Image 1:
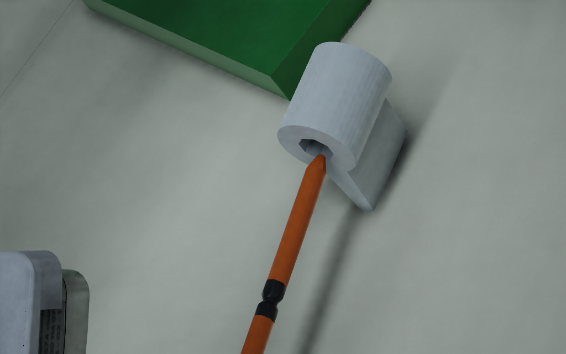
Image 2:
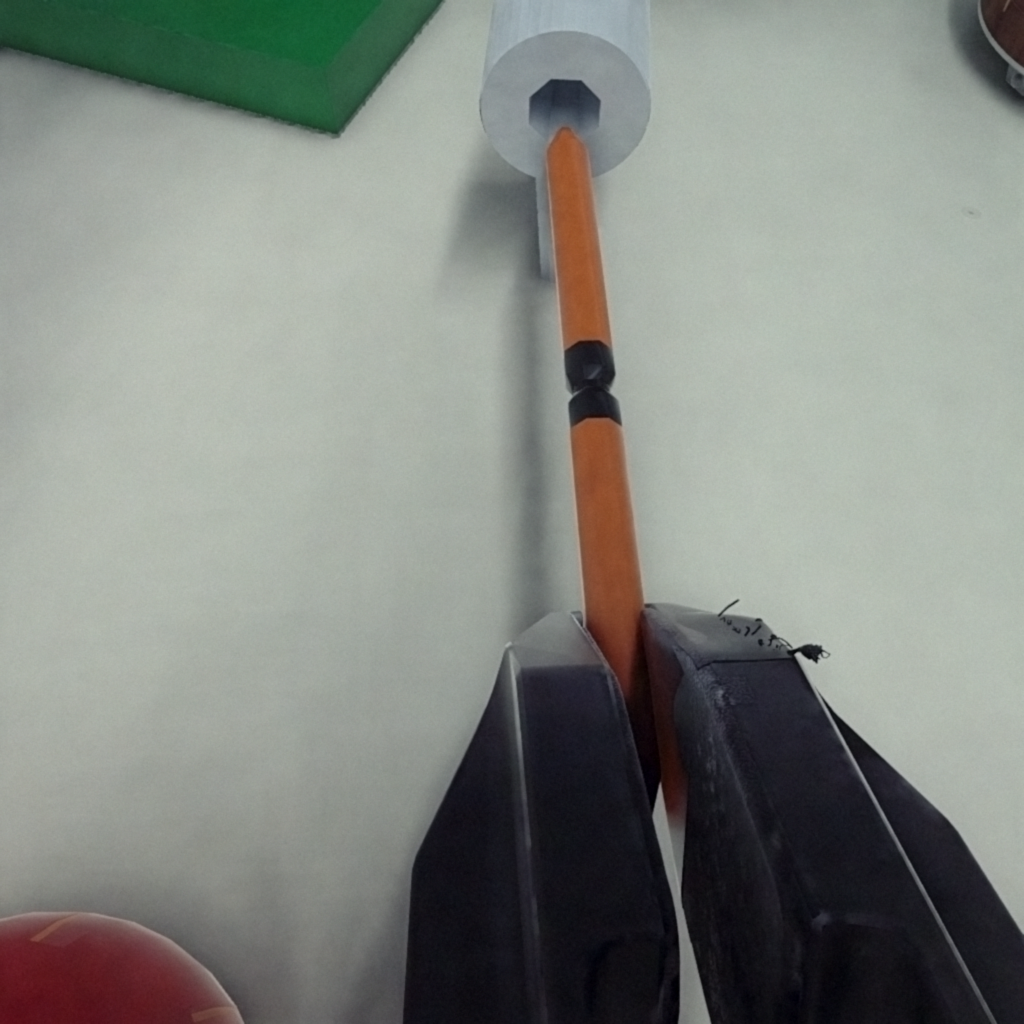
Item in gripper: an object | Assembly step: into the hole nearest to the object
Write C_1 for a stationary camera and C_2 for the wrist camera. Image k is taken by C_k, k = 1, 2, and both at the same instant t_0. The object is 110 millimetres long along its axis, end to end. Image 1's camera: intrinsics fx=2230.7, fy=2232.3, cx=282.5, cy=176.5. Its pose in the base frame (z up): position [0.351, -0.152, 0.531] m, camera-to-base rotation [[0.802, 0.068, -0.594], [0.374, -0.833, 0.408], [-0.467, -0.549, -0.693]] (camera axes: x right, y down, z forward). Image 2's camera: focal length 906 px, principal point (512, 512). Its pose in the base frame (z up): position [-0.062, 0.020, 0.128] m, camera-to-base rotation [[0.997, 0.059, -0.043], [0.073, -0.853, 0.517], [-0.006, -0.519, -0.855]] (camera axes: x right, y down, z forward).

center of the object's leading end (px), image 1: (321, 156)
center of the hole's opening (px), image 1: (316, 149)
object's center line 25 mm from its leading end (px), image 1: (298, 221)
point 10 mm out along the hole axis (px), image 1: (304, 175)
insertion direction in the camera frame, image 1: [0.37, -0.83, 0.41]
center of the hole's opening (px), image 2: (564, 112)
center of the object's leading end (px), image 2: (564, 133)
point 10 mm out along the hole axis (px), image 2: (561, 152)
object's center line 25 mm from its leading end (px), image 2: (575, 238)
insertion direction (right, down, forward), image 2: [0.07, -0.85, 0.52]
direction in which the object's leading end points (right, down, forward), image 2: [-0.03, -0.84, 0.54]
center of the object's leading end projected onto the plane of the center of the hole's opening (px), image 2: (564, 132)
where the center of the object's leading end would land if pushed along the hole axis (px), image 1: (321, 155)

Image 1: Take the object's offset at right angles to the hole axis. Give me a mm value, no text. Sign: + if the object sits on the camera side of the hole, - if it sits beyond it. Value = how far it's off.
-3

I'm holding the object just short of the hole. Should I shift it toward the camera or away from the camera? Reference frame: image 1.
I should shift it toward the camera.

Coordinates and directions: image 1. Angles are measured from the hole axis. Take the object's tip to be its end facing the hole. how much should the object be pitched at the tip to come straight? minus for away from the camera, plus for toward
+5°

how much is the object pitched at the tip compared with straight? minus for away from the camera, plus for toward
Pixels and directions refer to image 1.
-5°

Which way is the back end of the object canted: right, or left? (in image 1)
It's canted right.

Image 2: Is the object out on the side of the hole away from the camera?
Yes
